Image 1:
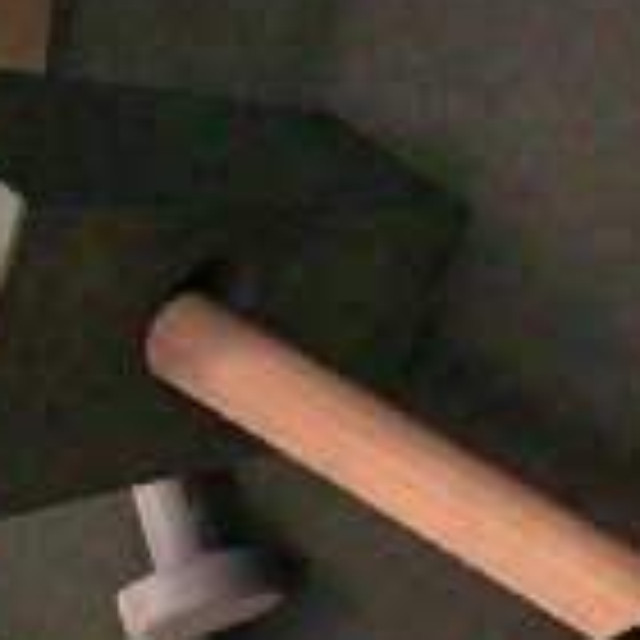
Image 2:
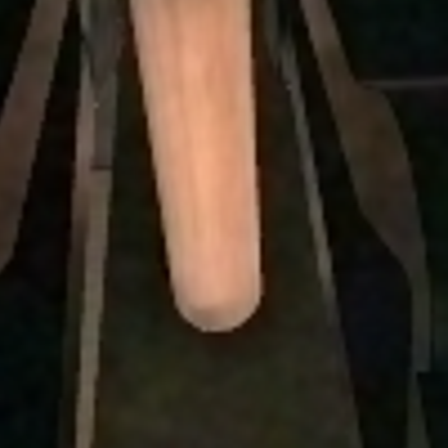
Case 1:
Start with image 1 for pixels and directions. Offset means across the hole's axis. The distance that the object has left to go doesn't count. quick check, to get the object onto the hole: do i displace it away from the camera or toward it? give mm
away from the camera, 6.7 mm
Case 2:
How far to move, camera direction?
6.7 mm away from the camera.
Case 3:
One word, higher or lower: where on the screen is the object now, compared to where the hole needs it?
lower
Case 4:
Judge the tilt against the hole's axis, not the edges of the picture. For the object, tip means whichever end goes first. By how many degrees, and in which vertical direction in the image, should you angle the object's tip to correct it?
7° up
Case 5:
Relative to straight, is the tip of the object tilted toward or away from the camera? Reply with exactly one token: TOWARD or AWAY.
TOWARD
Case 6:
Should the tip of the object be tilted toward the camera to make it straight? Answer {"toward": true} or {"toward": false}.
{"toward": false}
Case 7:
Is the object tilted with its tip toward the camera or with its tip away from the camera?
It's tilted 4° with its tip toward the camera.
